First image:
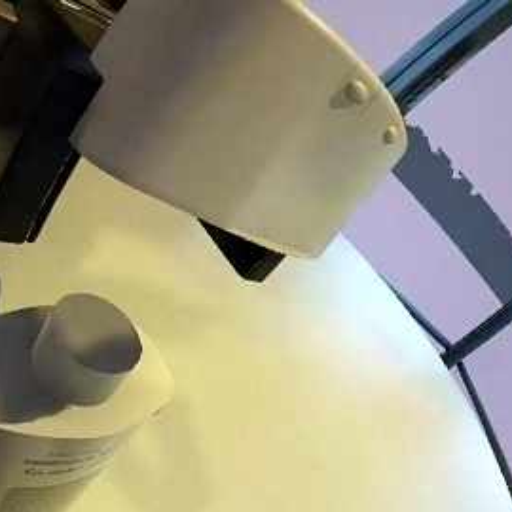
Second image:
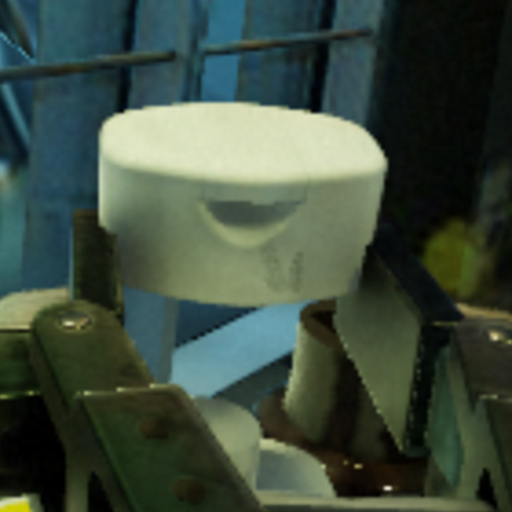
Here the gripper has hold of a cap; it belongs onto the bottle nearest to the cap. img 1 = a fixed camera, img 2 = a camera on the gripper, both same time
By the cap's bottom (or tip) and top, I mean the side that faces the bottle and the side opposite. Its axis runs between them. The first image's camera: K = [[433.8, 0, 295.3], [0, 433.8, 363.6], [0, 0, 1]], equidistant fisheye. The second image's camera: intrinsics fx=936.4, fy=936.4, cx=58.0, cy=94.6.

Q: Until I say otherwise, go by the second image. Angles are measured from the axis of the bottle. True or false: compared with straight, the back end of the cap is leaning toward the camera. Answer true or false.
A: true
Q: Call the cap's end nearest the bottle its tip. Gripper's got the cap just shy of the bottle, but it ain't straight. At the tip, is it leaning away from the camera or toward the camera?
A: Away
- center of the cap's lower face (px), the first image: (207, 190)
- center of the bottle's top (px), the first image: (98, 331)
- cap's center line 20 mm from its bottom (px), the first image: (294, 73)
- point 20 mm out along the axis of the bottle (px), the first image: (158, 248)
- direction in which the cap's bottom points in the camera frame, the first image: [-0.59, 0.72, 0.36]
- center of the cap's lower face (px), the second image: (227, 256)
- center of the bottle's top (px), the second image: (211, 421)
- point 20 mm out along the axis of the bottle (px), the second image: (221, 320)
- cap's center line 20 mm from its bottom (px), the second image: (238, 154)
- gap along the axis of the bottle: 32.0 mm
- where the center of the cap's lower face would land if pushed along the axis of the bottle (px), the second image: (211, 420)
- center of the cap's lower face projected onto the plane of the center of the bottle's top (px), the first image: (98, 333)
